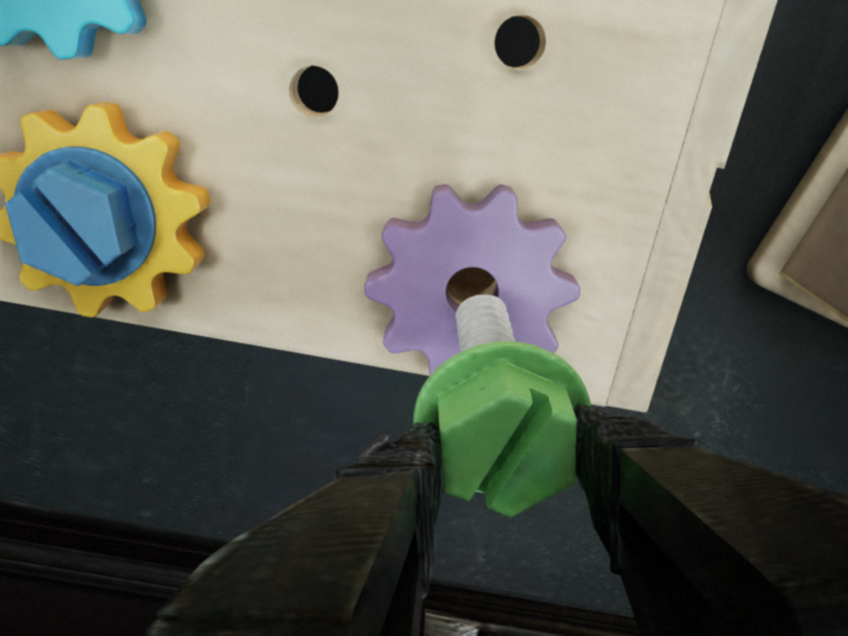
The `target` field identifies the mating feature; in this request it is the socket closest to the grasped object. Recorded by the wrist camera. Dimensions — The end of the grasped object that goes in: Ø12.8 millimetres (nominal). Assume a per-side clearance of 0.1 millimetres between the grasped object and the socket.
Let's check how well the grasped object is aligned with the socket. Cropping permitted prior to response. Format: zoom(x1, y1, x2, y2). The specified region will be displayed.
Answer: zoom(380, 200, 570, 390)
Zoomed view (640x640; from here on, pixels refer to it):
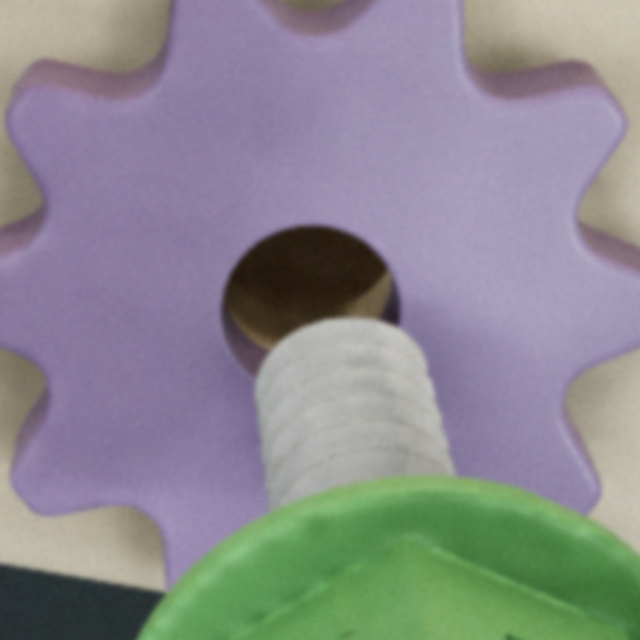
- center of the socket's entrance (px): (310, 311)
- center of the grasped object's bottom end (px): (349, 376)
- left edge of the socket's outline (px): (222, 324)
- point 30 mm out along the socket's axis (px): (328, 460)
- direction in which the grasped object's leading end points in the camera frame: [-0.02, -0.45, 0.89]
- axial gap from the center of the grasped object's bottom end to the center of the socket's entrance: 4.1 mm
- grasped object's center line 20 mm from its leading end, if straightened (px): (365, 478)
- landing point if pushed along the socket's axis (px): (346, 357)

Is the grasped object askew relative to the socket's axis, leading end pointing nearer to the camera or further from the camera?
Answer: nearer

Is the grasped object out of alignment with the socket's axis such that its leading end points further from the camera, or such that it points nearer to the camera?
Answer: nearer

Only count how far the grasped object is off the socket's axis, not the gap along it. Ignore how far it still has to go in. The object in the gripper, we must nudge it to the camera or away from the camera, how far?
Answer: To the camera, 4.0 mm.

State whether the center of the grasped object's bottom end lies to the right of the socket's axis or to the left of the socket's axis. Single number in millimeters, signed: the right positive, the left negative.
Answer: 2.2

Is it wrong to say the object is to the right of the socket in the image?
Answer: No
